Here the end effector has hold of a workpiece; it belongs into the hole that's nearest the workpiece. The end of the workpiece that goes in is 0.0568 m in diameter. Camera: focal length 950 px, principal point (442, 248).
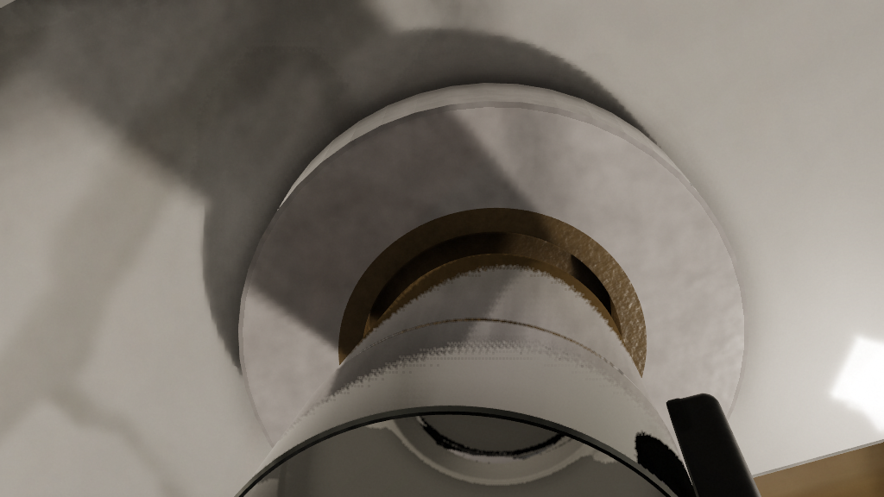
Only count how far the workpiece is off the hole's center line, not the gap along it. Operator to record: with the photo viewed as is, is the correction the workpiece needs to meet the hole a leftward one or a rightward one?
Leftward
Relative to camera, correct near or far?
Far
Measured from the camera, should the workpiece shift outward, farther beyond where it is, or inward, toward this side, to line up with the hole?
Outward
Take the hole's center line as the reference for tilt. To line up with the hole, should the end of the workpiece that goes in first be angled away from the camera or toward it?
toward
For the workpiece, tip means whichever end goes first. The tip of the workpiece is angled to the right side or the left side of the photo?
It is angled to the right side.
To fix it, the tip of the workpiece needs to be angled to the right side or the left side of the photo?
It needs to be angled to the left side.
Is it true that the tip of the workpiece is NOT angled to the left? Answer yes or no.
yes
